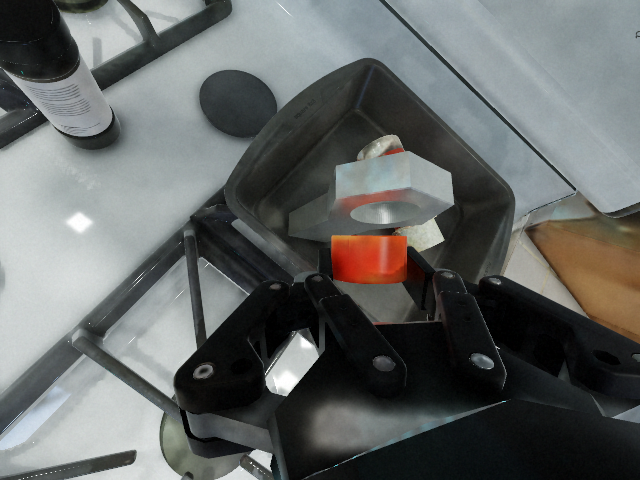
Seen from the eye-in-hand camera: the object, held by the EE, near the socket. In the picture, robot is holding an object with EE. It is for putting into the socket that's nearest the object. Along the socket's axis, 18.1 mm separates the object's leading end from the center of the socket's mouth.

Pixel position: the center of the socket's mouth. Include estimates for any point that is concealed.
[384, 213]
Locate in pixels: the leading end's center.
[368, 235]
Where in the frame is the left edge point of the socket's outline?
[350, 215]
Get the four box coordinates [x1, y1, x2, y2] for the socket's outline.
[350, 201, 420, 223]
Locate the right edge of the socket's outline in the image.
[420, 211]
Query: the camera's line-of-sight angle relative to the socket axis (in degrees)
71
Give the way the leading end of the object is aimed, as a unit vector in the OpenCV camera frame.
[0.01, -1.00, -0.02]
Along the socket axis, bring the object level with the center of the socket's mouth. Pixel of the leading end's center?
[367, 206]
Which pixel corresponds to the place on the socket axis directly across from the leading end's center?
[385, 241]
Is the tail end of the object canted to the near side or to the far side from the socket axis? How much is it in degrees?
14° to the far side
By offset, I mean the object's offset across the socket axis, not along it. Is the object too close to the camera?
Yes.
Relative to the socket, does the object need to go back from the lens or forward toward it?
Back from the lens, 15.4 mm.
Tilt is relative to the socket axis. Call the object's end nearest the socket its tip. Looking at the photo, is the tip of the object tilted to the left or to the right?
To the right.
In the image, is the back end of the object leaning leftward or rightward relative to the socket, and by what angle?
Leftward, 3°
